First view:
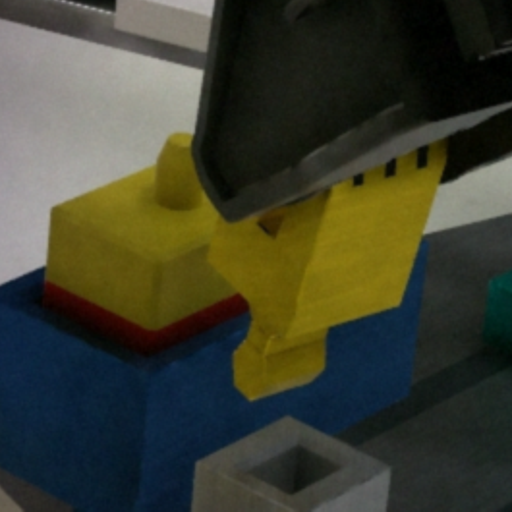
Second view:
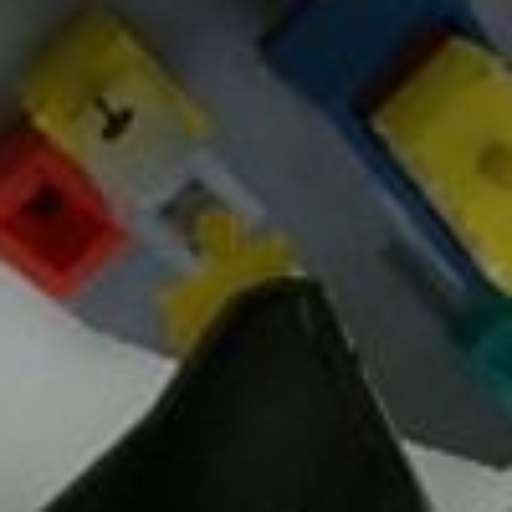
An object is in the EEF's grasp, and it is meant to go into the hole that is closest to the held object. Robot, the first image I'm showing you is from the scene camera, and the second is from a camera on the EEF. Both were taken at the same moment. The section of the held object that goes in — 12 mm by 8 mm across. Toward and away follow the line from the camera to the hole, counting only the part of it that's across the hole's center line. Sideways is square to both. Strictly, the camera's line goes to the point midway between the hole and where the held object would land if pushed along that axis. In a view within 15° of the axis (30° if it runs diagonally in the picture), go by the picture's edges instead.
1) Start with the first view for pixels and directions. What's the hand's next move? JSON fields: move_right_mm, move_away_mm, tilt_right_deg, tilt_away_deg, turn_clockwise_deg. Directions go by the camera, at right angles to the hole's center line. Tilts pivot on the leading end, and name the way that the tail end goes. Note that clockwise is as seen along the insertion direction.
{"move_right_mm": 4.7, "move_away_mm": 2.2, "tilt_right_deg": -8, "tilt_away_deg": 9, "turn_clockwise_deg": -11}
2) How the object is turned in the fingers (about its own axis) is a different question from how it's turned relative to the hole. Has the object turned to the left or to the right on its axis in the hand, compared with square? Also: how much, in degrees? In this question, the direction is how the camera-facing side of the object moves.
0 deg
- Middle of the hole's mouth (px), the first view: x=294, y=463
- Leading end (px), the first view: x=272, y=384
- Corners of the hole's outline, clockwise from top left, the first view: x=237, y=466, x=298, y=434, x=350, y=461, x=290, y=493
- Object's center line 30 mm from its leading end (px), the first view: x=319, y=227
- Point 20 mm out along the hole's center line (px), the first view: x=307, y=348
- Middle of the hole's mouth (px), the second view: x=198, y=218
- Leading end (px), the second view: x=223, y=233
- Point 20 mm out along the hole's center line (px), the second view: x=241, y=273
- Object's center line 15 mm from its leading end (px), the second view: x=242, y=288
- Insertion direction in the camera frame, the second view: [-0.35, -0.39, 0.85]
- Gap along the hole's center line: 14 mm
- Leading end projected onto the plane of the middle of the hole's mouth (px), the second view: x=192, y=195
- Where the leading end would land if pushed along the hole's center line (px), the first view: x=262, y=467
